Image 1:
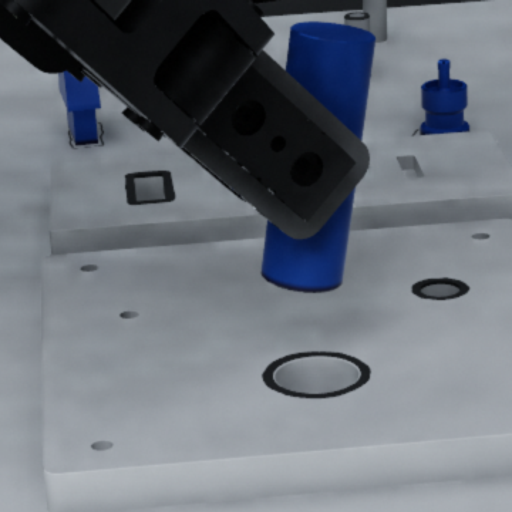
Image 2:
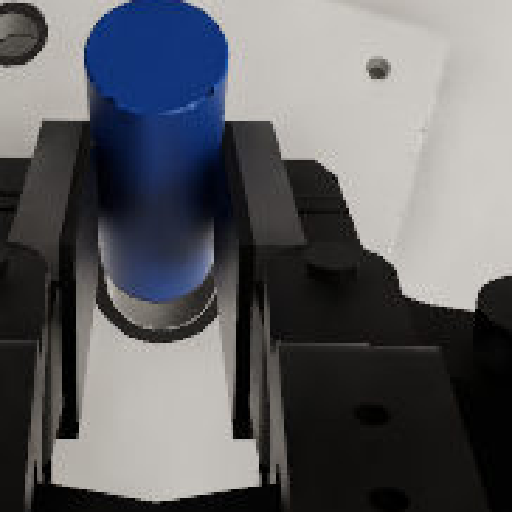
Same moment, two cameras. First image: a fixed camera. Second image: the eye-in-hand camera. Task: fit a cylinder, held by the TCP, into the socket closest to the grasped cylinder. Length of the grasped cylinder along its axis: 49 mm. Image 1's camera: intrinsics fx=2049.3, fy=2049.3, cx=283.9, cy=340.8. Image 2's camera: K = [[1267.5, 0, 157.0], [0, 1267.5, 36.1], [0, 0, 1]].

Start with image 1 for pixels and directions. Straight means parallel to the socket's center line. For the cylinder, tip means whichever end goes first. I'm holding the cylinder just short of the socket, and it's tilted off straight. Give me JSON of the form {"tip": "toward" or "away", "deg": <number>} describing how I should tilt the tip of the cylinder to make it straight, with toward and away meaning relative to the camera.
{"tip": "away", "deg": 4}

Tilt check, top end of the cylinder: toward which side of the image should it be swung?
Left

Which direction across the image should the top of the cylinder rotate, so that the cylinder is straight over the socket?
Left

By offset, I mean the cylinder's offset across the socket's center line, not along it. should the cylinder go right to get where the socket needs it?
yes

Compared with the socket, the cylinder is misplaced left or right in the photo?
Left
